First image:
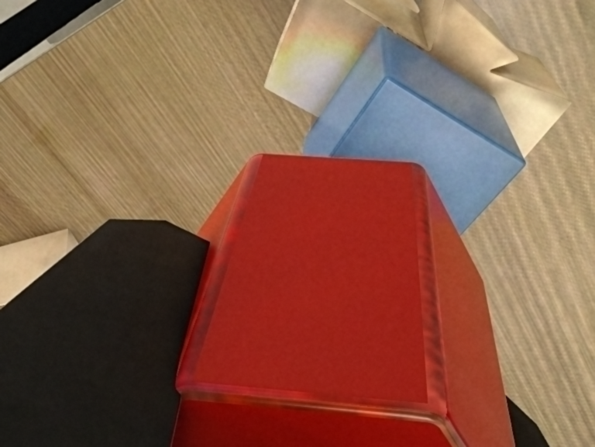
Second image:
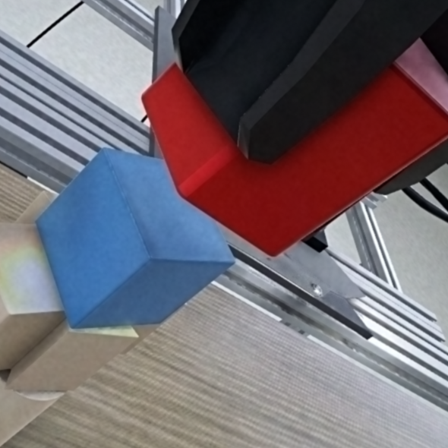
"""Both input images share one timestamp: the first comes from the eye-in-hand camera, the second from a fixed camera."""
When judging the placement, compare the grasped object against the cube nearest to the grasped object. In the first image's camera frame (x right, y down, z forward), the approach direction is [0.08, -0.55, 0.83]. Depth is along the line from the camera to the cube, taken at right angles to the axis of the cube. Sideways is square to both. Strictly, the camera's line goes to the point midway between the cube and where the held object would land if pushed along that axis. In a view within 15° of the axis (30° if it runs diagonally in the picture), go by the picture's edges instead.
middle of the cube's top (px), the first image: (405, 187)
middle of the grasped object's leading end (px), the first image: (330, 268)
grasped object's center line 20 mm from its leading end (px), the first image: (319, 370)
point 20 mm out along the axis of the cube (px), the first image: (413, 252)
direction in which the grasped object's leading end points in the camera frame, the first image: [0.11, -0.58, 0.81]
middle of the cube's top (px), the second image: (171, 205)
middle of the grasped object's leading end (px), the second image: (225, 160)
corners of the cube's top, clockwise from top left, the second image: (101, 144), (188, 163), (238, 262), (150, 259)
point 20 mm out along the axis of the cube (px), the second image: (228, 152)
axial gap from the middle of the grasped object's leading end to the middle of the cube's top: 23.7 mm
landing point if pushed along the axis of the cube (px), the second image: (152, 228)
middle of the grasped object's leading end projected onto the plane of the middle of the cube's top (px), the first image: (335, 189)
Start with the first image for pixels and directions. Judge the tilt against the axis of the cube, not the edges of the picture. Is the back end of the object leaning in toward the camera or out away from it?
away
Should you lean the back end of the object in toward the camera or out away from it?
toward
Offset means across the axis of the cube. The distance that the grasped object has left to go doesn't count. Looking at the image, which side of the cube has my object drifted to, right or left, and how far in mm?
Left, 12.7 mm
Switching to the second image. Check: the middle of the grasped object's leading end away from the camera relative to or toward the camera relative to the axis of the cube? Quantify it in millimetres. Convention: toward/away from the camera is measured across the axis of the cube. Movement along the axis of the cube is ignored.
12.7 mm toward
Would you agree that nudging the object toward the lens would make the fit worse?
Yes
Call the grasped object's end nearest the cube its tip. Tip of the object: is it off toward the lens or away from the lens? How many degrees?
Away from the lens, 2°
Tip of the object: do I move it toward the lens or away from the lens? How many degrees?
Toward the lens, 2°
